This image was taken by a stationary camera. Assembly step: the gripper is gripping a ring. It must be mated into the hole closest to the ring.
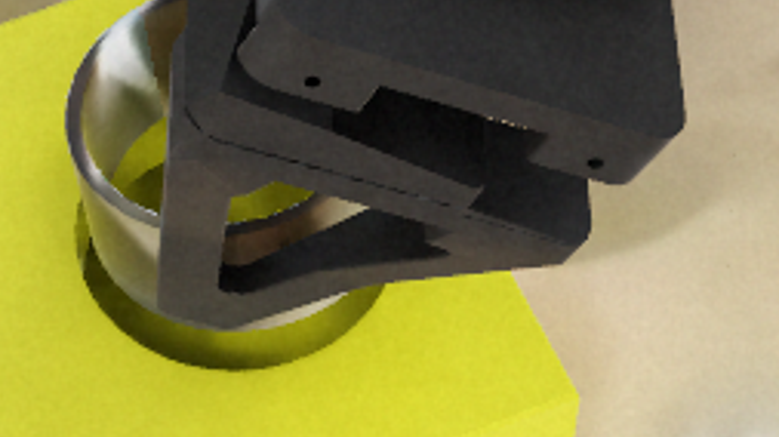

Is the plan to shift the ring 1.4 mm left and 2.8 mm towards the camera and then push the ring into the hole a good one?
Not yet. Swing the ring's top 4° right and 4° towards the camera, pivoting on its lower end. Then make that move, and slide it straight in.

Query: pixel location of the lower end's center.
(242, 201)

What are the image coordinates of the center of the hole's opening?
(236, 227)

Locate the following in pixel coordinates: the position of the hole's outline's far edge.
(227, 92)

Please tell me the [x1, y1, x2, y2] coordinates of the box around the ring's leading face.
[89, 80, 397, 332]

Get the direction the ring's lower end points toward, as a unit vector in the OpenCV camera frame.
[0.15, 0.63, 0.76]

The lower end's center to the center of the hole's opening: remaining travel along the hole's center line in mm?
4.1 mm

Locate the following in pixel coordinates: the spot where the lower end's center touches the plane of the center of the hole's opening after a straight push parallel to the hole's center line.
(243, 213)

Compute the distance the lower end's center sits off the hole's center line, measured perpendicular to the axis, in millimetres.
3.1 mm
